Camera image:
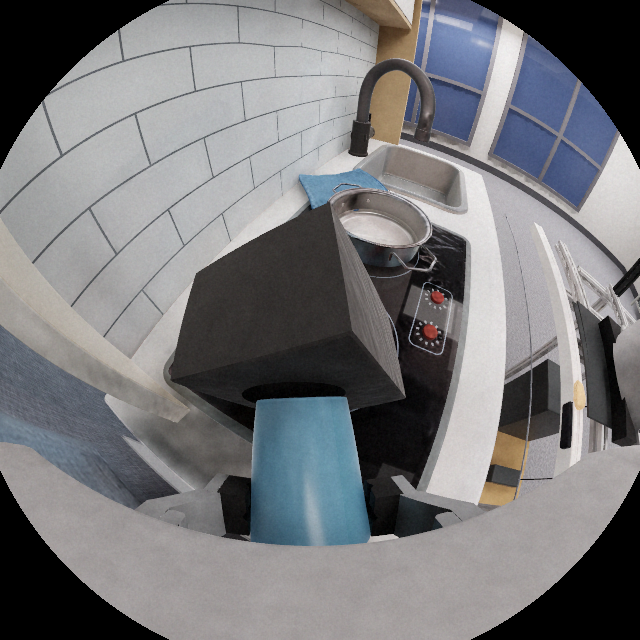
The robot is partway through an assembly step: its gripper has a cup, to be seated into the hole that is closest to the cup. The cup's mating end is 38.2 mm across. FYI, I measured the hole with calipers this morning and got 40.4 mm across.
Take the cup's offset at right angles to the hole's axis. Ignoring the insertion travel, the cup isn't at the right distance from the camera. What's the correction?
Move it farther from the camera.

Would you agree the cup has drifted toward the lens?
Yes

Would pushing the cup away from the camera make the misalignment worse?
No

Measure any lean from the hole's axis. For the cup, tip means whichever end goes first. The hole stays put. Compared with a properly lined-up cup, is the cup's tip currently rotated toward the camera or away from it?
The tip is rotated 9.8° toward the camera.

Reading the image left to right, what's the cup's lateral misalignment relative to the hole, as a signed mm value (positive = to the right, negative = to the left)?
+2.9 mm

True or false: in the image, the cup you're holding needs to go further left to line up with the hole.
True
